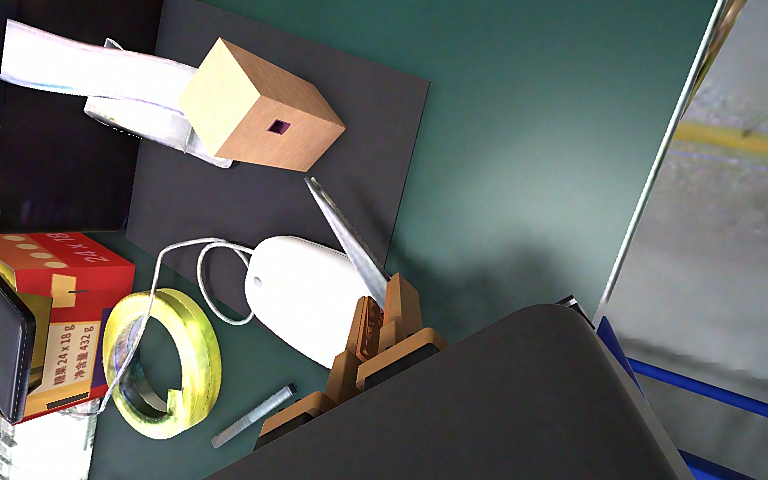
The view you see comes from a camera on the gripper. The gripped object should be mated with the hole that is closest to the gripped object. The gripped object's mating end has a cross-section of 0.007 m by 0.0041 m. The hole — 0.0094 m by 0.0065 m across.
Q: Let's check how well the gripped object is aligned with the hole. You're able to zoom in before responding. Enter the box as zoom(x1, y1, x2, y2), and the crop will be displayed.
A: zoom(230, 110, 380, 260)
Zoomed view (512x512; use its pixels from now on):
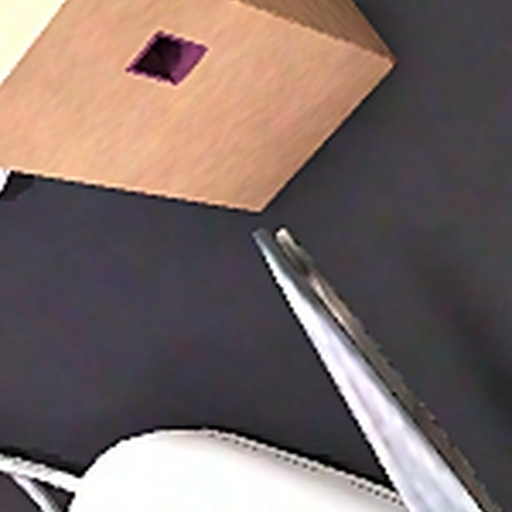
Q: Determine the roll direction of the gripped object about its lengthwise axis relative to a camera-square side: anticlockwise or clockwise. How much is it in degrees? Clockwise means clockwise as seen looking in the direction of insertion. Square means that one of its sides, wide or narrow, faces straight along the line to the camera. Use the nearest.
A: 25° anticlockwise
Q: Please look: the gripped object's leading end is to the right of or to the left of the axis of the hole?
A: Left
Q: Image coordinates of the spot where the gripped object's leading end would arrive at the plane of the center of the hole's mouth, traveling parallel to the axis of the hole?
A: x=149, y=57
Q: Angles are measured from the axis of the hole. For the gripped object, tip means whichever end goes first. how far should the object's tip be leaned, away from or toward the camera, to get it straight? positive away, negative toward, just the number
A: +10°
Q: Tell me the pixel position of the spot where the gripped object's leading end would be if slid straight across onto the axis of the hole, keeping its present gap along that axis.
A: x=288, y=230
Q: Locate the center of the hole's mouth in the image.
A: x=168, y=59
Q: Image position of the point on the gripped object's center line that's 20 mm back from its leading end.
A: x=352, y=353
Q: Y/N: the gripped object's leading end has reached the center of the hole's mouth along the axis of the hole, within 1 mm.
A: No
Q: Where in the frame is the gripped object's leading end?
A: x=270, y=230
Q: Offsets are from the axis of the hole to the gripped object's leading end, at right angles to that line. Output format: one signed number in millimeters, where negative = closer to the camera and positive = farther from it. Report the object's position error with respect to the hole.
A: -2.8
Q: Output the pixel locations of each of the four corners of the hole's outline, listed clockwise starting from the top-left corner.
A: x=159, y=35, x=204, y=49, x=177, y=81, x=132, y=69
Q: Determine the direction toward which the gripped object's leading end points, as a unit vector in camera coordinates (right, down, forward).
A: [-0.56, -0.83, 0.06]
